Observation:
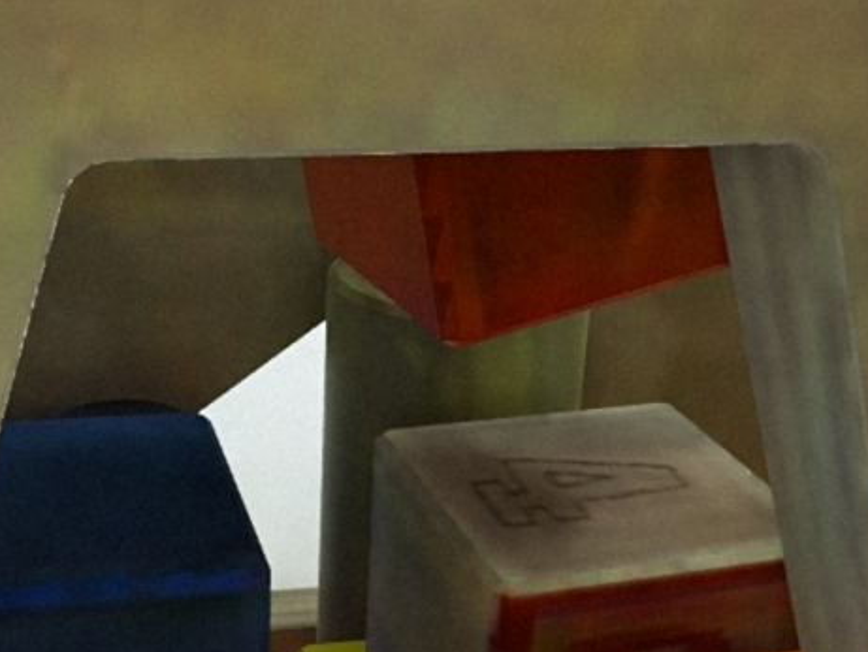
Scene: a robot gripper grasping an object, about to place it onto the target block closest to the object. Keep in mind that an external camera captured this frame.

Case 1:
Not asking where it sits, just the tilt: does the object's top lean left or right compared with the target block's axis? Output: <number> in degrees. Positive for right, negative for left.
-11
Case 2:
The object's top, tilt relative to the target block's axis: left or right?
Left
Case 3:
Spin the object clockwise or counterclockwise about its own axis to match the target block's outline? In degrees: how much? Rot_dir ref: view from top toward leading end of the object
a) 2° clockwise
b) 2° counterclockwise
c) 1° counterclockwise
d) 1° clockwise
a
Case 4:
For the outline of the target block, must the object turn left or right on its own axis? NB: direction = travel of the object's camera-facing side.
Left
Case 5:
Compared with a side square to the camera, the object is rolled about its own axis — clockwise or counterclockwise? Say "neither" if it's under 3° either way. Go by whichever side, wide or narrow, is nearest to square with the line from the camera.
Counterclockwise
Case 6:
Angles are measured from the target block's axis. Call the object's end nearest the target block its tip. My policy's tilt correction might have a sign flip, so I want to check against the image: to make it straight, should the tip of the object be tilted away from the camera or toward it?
The tip should be tilted toward the camera.
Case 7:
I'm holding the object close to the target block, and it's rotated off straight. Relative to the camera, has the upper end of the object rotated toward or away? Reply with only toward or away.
toward
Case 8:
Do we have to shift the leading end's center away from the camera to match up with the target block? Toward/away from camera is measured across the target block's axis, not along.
No
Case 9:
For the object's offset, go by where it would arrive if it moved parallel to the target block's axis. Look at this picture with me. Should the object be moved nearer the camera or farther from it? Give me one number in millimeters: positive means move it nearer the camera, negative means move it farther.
+3 mm
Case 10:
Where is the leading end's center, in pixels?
(546, 245)
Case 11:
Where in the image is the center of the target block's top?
(533, 489)
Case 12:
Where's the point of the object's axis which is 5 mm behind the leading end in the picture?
(539, 183)
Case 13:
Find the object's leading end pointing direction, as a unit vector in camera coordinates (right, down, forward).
[0.14, 0.88, 0.45]
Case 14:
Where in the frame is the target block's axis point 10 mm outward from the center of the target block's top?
(544, 374)
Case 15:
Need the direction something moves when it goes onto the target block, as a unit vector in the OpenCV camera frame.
[-0.06, 0.91, 0.41]
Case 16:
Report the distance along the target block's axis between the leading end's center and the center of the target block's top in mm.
20 mm
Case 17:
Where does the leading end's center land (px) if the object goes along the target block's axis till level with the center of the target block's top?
(527, 473)
